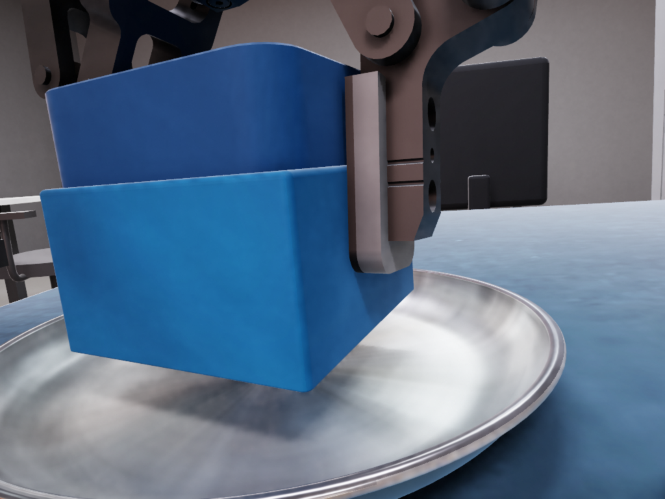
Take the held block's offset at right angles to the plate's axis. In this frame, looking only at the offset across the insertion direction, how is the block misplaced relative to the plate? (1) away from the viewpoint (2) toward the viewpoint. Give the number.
2
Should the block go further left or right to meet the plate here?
right
